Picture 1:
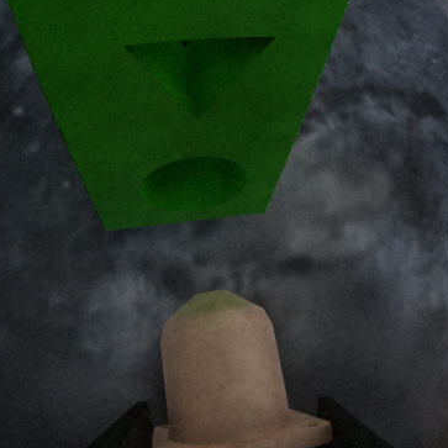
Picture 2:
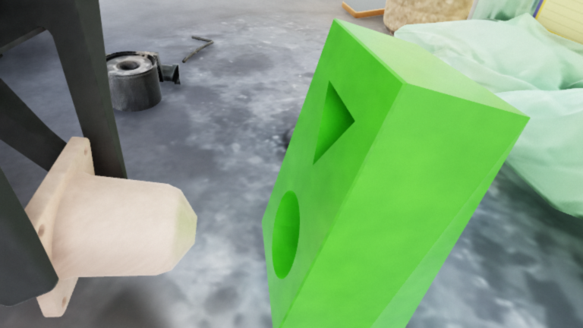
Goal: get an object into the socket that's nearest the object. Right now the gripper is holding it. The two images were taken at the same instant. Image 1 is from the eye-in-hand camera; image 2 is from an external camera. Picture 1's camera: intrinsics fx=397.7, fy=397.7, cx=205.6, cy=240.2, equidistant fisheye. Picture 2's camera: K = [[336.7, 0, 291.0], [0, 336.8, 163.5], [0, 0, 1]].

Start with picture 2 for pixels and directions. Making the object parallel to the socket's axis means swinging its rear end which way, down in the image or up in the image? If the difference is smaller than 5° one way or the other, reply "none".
none

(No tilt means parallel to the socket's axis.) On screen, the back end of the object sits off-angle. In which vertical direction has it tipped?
Down

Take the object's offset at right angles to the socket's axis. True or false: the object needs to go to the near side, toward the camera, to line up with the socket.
True

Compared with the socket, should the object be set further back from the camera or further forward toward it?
Further forward

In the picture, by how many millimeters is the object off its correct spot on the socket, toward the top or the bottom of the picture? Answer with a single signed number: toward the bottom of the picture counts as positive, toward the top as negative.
+2.2 mm

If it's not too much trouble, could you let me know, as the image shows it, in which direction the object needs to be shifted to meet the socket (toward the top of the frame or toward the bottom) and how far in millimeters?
Toward the top of the frame, 2.2 mm

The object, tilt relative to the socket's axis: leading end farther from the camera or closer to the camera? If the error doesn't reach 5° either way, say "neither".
neither

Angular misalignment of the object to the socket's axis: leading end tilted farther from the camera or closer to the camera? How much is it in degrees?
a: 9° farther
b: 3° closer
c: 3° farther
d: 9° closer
b

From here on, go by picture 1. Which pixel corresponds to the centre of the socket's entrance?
x=194, y=187

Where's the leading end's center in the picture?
x=210, y=293

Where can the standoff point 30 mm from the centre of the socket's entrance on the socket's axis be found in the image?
x=208, y=284

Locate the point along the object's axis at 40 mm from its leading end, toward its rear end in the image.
x=231, y=436

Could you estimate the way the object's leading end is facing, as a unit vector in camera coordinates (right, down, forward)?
[-0.14, -0.95, 0.27]

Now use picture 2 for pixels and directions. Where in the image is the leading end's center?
x=195, y=229

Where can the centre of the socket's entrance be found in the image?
x=284, y=233

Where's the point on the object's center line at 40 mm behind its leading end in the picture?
x=66, y=223

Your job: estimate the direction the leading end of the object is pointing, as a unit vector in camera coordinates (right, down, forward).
[0.96, 0.10, 0.25]

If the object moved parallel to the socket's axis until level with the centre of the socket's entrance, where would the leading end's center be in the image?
x=282, y=239

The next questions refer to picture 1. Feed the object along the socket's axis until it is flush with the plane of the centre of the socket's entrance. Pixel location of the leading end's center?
x=195, y=191

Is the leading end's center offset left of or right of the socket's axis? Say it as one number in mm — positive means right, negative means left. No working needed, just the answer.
0.1
